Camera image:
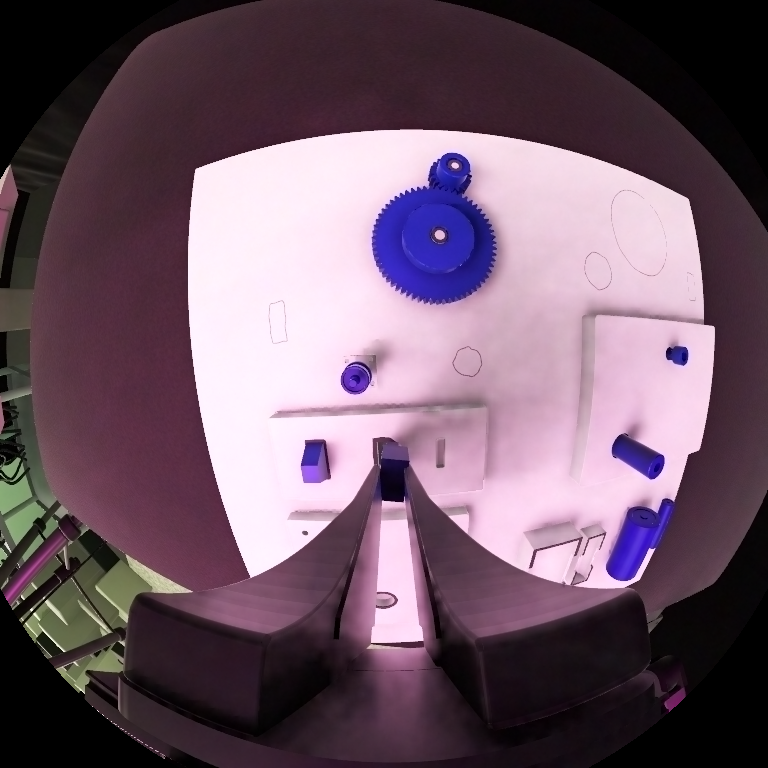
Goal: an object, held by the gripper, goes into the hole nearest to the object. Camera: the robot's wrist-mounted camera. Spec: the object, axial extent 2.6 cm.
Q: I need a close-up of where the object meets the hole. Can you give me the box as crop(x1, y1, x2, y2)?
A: crop(350, 410, 450, 510)
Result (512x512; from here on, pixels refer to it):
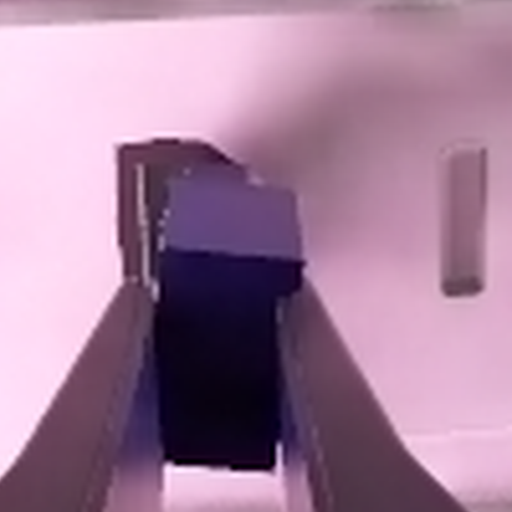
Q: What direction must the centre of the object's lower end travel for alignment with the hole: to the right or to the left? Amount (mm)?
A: Left, 3.2 mm
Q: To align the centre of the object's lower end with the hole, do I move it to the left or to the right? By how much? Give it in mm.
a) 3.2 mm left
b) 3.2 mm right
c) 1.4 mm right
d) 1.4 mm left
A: a
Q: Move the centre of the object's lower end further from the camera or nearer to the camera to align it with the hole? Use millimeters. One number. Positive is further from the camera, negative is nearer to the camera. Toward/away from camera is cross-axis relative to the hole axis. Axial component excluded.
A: 2.1
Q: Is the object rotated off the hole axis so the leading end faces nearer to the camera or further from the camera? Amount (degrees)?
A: Further, 0.8°
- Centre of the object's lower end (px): [220, 240]
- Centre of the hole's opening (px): [188, 244]
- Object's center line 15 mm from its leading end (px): [220, 305]
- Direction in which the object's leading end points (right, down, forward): [0.03, -0.17, 0.98]
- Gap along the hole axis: 3.6 mm
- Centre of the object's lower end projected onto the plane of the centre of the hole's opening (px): [219, 225]
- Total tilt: 1.4°
